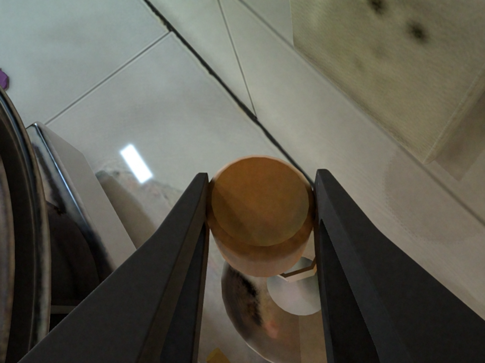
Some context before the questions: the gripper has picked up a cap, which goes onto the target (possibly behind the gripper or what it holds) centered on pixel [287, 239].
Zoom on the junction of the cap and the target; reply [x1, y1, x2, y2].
[180, 130, 360, 310]
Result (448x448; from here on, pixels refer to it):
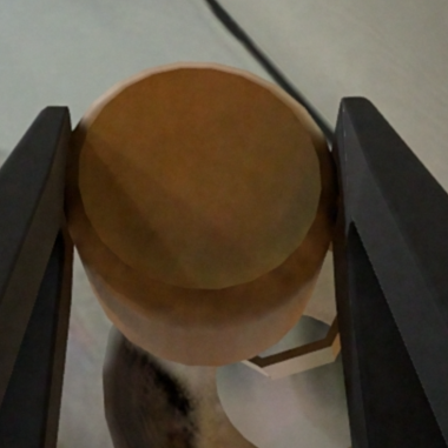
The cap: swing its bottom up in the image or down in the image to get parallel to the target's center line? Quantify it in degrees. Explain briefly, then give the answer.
Bottom at (200, 250)
20 mm back along its center line: (208, 199)
If it were straight, that would be at (177, 219)
The difference has a component of 18.9 px up in the image
At about 7.72 px/mm, that's 18.9 / 7.72 = 2.4 mm
Its top leans asin(2.4 / 20) = 7° that way, so its bottom points down in the image
=> up, 7°
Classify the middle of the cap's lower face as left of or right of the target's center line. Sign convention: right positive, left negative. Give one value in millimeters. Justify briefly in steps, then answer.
Bottom at (200, 250), target at (267, 273)
Gap along the axis ≈ 11.4 mm
Pushed straight on, it lands at (211, 265)
Its miss has a component of 55.8 px left
Scale that way ≈ 6.4 px/mm
Offset = 55.8 / 6.4 = 8.7 mm
=> -8.7
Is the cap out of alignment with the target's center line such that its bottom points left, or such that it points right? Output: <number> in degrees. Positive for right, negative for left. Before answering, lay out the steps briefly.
Bottom at (200, 250)
20 mm back along its center line: (208, 199)
If it were straight, that would be at (177, 219)
The difference has a component of 30.9 px right
At about 7.87 px/mm, that's 30.9 / 7.87 = 3.9 mm
Its top leans asin(3.9 / 20) = 11° that way, so its bottom points left
=> -11
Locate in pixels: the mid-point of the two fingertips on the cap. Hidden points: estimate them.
(201, 136)
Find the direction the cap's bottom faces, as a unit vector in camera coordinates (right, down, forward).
[0.00, 0.44, 0.90]
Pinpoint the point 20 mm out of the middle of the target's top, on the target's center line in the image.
(255, 246)
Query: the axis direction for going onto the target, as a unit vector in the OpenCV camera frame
[0.19, 0.32, 0.93]
